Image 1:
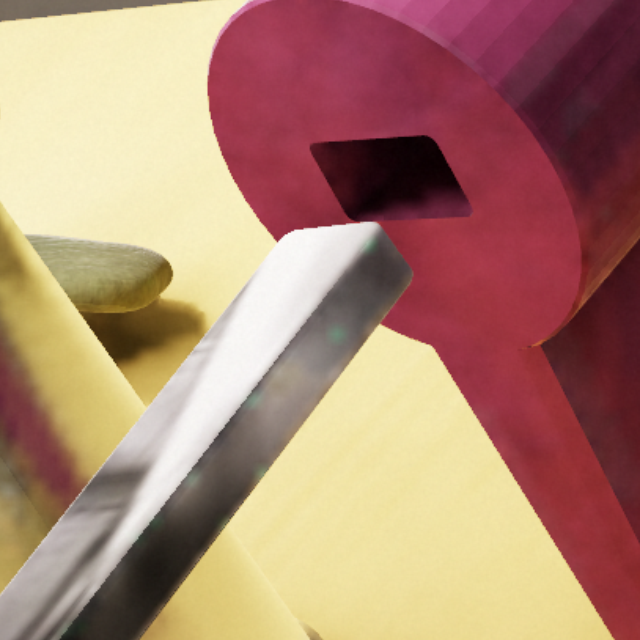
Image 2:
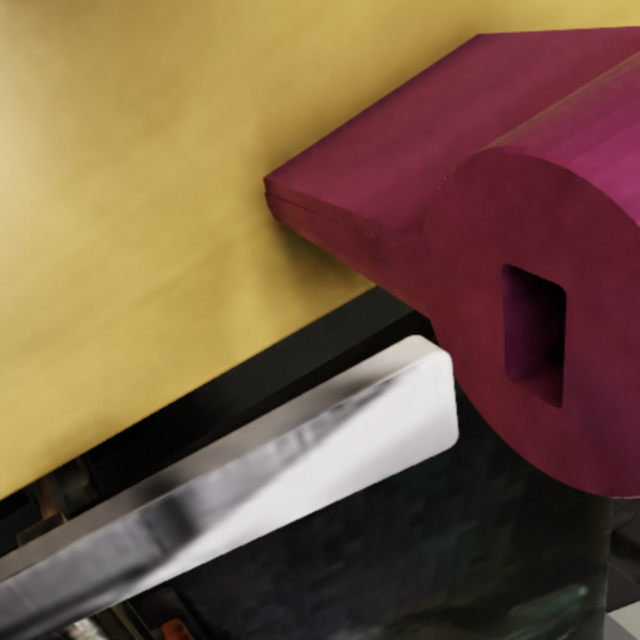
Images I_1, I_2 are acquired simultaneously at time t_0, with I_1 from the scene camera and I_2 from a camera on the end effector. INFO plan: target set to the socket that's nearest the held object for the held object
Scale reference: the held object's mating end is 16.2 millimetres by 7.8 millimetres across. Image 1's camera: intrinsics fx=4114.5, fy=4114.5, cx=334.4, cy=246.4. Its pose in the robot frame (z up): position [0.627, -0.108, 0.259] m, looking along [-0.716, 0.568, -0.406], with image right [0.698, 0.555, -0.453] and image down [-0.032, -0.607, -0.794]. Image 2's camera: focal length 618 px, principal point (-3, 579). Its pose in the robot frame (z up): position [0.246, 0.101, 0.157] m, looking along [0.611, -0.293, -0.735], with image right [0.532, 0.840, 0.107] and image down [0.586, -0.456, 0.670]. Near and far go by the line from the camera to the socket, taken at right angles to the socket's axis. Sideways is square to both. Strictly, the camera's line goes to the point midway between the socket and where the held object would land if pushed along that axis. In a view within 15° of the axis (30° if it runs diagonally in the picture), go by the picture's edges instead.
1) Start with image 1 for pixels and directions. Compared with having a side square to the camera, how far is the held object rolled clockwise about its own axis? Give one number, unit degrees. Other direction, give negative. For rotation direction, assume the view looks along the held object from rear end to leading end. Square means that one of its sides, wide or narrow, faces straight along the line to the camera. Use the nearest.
27
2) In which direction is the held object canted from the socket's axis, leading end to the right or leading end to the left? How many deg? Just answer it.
4 degrees left
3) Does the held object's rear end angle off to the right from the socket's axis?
Yes
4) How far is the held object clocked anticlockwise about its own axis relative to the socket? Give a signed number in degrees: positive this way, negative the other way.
5
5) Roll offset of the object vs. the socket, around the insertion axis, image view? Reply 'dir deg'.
ccw 5
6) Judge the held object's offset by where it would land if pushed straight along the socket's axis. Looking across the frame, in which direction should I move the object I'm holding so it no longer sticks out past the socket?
To the left.
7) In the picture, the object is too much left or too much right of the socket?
Too much right
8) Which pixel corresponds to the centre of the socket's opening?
(390, 179)
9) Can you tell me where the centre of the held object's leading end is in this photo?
(354, 247)
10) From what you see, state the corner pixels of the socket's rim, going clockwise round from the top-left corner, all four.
(305, 143), (432, 134), (477, 216), (350, 222)
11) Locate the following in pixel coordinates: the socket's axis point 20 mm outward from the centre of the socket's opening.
(285, 293)
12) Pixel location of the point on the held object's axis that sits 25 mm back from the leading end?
(230, 406)
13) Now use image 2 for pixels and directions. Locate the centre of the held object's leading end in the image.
(445, 384)
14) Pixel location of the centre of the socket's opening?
(532, 338)
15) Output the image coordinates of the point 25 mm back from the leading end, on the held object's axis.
(269, 471)
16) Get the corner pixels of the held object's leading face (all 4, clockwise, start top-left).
(420, 327), (452, 347), (470, 438), (439, 414)
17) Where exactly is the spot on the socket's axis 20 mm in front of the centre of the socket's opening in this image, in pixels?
(378, 418)
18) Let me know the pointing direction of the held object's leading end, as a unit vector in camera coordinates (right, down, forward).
[0.83, -0.43, -0.35]
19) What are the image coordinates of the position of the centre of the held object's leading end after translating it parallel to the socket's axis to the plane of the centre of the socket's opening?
(524, 342)
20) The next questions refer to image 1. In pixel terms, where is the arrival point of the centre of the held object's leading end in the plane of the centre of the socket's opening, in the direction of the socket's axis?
(406, 190)
